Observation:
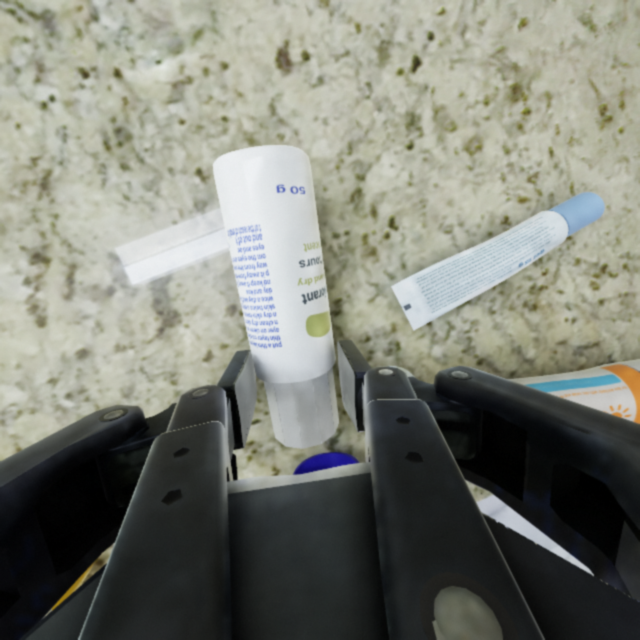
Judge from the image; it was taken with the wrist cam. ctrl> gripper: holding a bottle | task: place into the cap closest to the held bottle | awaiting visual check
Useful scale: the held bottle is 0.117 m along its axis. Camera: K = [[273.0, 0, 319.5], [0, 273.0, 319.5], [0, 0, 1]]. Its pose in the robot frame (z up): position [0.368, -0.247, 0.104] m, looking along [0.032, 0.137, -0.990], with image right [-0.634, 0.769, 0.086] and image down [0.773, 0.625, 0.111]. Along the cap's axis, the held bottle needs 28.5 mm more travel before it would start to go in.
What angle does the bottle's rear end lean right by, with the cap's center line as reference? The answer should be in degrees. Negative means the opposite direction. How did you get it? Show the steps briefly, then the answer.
Leading end at (306, 424)
50 mm back along its center line: (290, 330)
If it were straight, that would be at (288, 326)
The difference has a component of 2.2 px right
At about 2.18 px/mm, that's 2.2 / 2.18 = 1.0 mm
Its rear end leans asin(1.0 / 50) = 1° that way, so its leading end points left
So: 1
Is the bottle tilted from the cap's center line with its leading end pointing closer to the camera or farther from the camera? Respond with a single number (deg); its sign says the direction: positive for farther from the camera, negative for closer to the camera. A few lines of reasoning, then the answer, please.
If it were straight, the bottle would be seen about 64° from end-on
It's seen about 53° from end-on
Its rear end leans 64 - 53 = 11° closer to the camera, so its leading end points farther from the camera
So: 11
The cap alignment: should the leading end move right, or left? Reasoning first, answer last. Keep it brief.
Leading end at (306, 424), cap at (325, 473)
Gap along the axis ≈ 28.5 mm
Pushed straight in, it lands at (316, 477)
Its miss has a component of 10.0 px left
Scale that way ≈ 1.97 px/mm
Offset = 10.0 / 1.97 = 5.1 mm
So: right
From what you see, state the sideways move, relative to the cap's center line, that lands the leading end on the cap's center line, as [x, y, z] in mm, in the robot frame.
[-3.8, 3.3, -0.8]
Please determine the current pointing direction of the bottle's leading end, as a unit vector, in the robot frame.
[0.66, 0.73, -0.16]
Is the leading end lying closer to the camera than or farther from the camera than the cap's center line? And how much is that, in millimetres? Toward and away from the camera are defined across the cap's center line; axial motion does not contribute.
closer, 0.6 mm
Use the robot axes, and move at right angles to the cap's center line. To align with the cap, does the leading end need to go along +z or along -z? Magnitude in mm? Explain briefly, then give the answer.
Move right ≈ 5.1 mm, along [-0.76, 0.65, -0.03]
Move farther from the camera ≈ 0.6 mm, along [0.03, -0.01, -1.00]
z: 5.1 × -0.03 + 0.6 × -1.0 = -0.8 mm
So: -z, 0.8 mm
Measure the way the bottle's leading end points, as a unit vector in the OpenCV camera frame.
[0.13, 0.95, 0.28]
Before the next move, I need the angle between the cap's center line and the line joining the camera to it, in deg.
54°
